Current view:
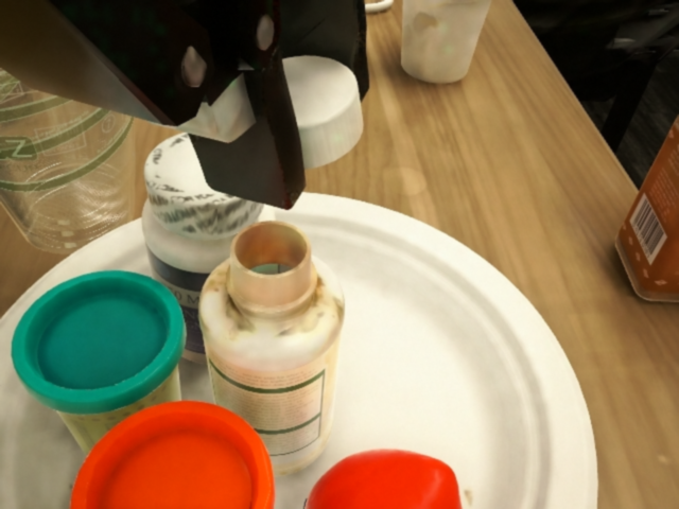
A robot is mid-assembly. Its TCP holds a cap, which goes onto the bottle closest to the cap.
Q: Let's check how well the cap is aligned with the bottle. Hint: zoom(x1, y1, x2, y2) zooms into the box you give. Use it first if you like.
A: zoom(160, 0, 460, 300)
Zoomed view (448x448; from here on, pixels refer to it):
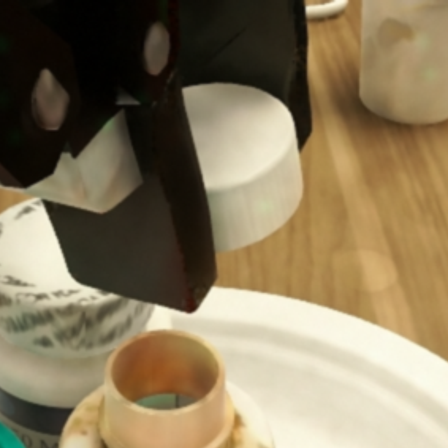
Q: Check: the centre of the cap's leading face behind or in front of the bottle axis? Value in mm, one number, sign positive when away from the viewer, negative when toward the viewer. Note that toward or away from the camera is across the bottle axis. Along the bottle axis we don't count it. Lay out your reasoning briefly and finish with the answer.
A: Bottom at (214, 195), bottle at (165, 369)
Gap along the axis ≈ 35.6 mm
Pushed straight on, it lands at (210, 361)
Its miss has a component of 8.2 px away from the viewer
Scale that way ≈ 3.93 px/mm
Offset = 8.2 / 3.93 = 2.1 mm
Answer: 2.1
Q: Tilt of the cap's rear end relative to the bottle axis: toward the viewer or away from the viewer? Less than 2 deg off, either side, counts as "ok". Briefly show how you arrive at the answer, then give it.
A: Bottom at (214, 195)
10 mm back along its center line: (204, 140)
If it were straight, that would be at (216, 137)
The difference has a component of 2.4 px toward the viewer
At about 3.69 px/mm, that's 2.4 / 3.69 = 0.7 mm
Its rear end leans asin(0.7 / 10) = 4° that way, so its bottom points away from the viewer
Answer: Toward
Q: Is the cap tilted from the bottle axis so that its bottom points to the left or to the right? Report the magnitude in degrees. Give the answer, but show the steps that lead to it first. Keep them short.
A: Bottom at (214, 195)
10 mm back along its center line: (204, 140)
If it were straight, that would be at (216, 137)
The difference has a component of 11.7 px to the left
At about 6.88 px/mm, that's 11.7 / 6.88 = 1.7 mm
Its rear end leans asin(1.7 / 10) = 10° that way, so its bottom points to the right
Answer: Right, 10 deg
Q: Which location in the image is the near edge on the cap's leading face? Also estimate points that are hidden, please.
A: (217, 255)
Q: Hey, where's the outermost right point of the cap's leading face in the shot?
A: (303, 184)
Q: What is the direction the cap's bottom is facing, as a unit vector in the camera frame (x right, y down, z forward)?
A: [0.11, 0.64, 0.76]
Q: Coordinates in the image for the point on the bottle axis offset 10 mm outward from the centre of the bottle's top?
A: (164, 327)
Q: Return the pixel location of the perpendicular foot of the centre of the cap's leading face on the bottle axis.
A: (161, 202)
